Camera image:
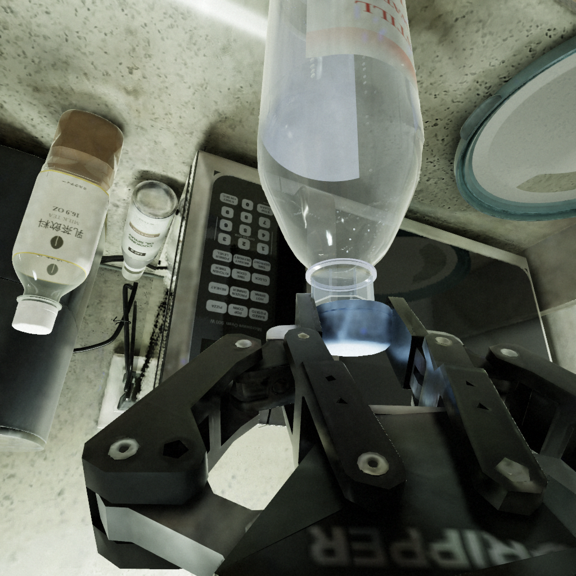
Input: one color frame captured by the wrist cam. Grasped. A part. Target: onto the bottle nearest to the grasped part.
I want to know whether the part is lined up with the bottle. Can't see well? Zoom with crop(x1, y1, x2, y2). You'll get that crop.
crop(290, 220, 460, 390)
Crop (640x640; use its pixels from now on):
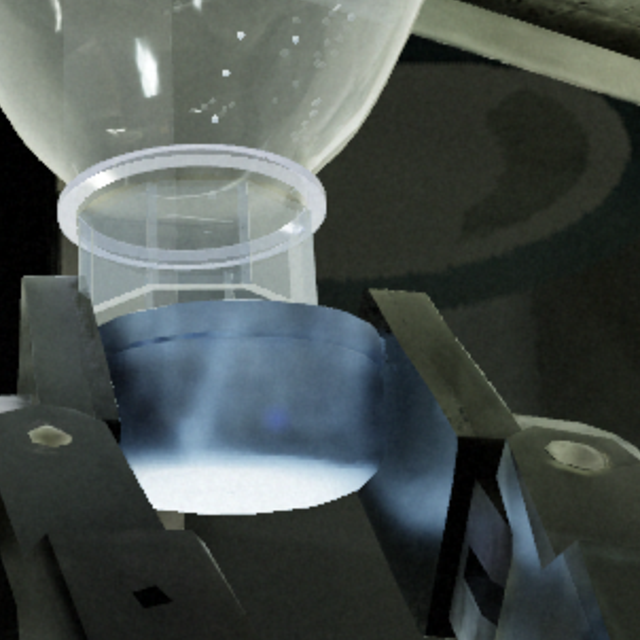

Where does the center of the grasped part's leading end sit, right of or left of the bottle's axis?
Right

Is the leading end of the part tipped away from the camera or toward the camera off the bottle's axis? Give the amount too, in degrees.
Toward, 3 degrees

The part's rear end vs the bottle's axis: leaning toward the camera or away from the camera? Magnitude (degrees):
Away, 3 degrees
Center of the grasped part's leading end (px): [226, 344]
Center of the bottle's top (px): [195, 330]
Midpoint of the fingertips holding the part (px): [212, 363]
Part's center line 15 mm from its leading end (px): [231, 480]
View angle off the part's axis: 72 degrees
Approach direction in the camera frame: [0.03, -0.91, 0.41]
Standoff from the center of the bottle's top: 1.6 mm
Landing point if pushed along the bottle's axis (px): [226, 330]
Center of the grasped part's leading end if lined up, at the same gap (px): [195, 344]
